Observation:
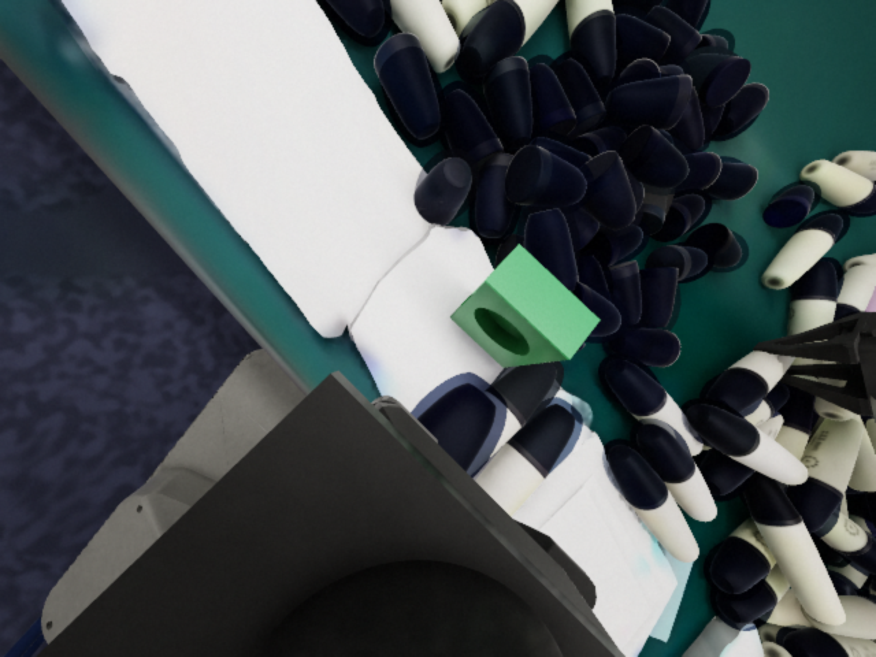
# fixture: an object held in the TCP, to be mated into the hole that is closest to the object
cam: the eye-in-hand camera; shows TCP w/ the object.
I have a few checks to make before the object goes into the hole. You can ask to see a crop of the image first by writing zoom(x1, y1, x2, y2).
zoom(400, 230, 700, 530)
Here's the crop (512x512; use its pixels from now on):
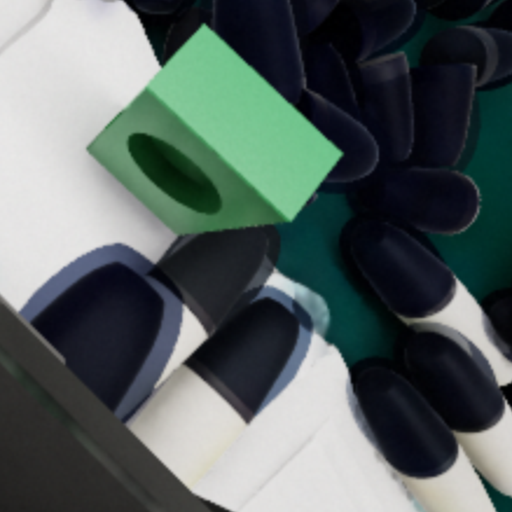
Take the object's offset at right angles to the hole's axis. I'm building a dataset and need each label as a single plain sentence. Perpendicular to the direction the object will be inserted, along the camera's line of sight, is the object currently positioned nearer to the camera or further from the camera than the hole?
It is positioned nearer to the camera.
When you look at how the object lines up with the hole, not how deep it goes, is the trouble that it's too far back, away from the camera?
No
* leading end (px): (150, 269)
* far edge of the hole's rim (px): (161, 190)
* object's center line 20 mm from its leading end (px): (106, 321)
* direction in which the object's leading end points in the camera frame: [0.67, -0.70, 0.26]
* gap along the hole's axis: 35 mm
